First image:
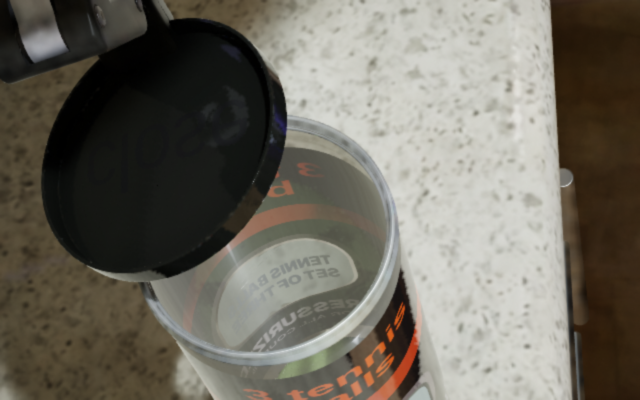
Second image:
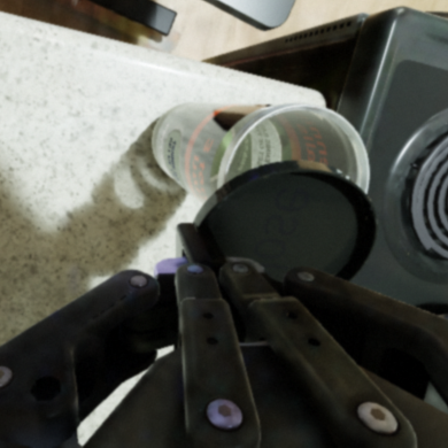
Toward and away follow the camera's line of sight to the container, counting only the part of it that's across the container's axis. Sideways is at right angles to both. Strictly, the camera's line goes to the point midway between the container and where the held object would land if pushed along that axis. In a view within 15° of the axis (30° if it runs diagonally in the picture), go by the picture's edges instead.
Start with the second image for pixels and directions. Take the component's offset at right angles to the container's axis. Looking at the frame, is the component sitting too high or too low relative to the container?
Too low
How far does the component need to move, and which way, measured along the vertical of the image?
25.9 mm toward the top
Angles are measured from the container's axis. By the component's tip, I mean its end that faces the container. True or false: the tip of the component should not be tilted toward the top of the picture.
True
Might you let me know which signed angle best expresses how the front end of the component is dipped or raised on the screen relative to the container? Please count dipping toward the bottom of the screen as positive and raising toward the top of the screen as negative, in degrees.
-20°
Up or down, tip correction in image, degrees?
Down 20°
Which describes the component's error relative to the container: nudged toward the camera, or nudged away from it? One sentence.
It's nudged toward the camera.
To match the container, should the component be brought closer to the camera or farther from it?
Farther
